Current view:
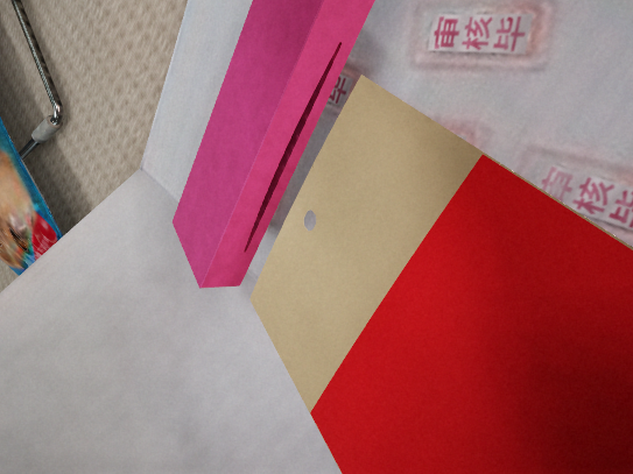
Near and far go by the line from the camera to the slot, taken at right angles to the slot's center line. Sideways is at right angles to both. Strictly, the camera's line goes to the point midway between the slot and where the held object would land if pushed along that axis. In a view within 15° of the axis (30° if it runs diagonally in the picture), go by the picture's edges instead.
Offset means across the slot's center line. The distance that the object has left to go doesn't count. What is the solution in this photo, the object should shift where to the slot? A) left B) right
B
